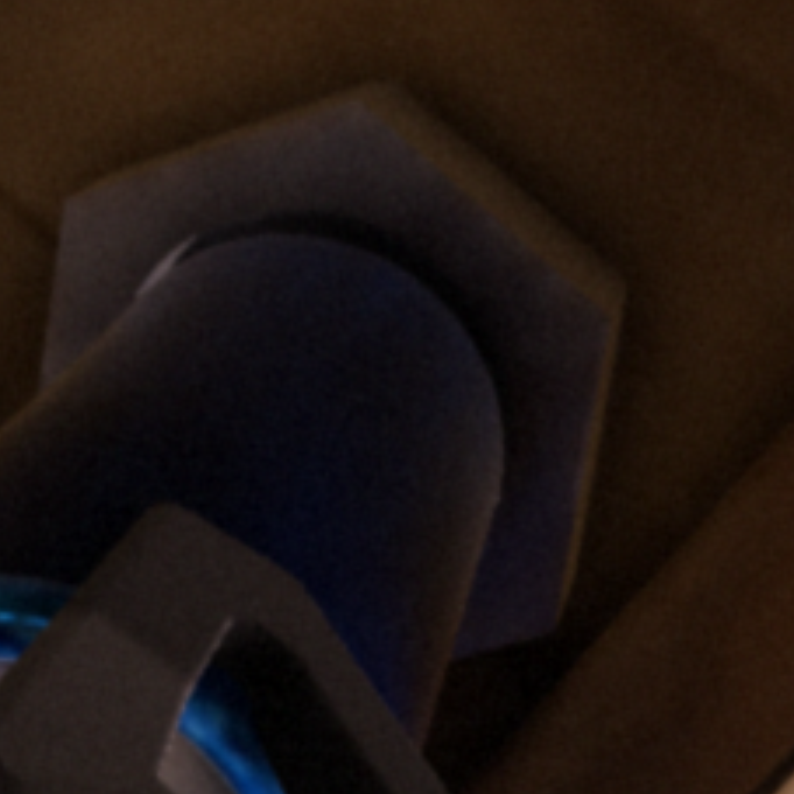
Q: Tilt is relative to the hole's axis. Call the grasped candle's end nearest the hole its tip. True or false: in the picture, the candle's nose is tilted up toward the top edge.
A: True

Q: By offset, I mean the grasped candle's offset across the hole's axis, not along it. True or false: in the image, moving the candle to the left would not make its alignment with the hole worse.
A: True

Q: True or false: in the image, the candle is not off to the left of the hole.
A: True

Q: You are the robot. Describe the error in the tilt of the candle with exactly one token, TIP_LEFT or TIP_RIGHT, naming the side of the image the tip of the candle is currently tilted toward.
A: TIP_LEFT

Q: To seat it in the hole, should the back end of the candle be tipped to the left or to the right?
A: left
